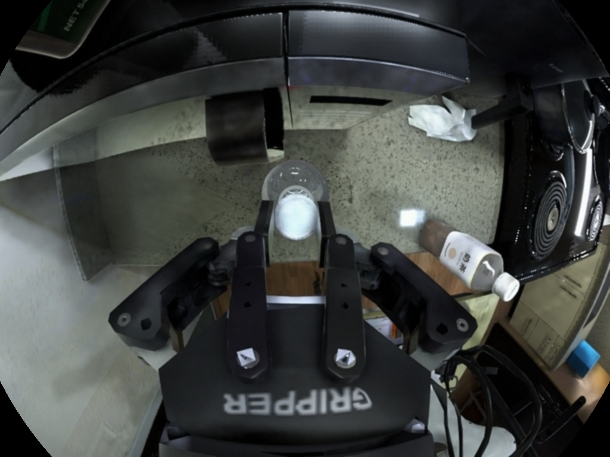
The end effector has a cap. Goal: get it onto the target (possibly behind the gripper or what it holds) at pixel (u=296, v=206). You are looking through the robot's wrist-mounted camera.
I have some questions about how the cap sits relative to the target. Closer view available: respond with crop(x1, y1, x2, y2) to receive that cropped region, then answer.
crop(240, 180, 340, 280)
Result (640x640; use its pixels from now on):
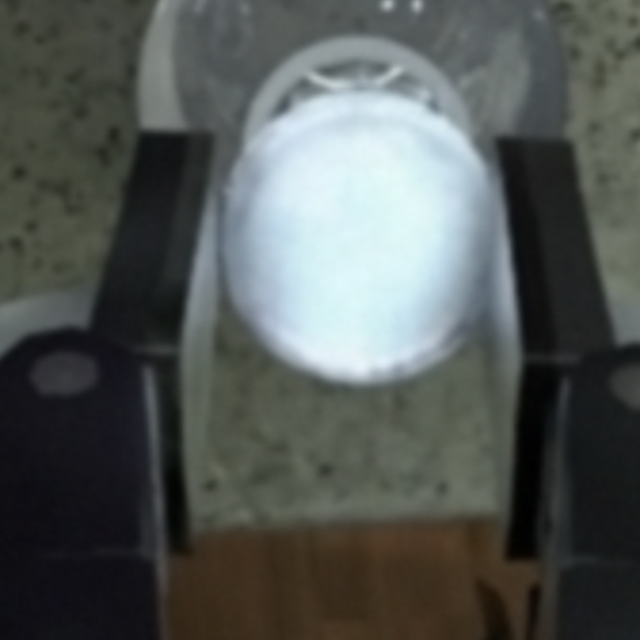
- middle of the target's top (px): (360, 171)
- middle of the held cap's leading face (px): (359, 230)
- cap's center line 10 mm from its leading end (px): (360, 244)
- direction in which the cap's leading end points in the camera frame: [-0.04, -0.19, 0.98]
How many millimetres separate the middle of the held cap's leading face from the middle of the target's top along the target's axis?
Unclear from nearly end-on: roughly 12 to 31 mm. A side view would help.
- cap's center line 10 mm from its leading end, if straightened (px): (360, 257)
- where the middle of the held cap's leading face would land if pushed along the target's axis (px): (359, 172)
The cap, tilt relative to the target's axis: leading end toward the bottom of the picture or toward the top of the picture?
down
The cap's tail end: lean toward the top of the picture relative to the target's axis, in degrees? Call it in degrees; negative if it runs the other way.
8
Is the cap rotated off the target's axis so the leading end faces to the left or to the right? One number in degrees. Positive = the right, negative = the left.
0
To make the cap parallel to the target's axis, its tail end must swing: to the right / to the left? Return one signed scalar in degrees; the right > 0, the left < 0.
0
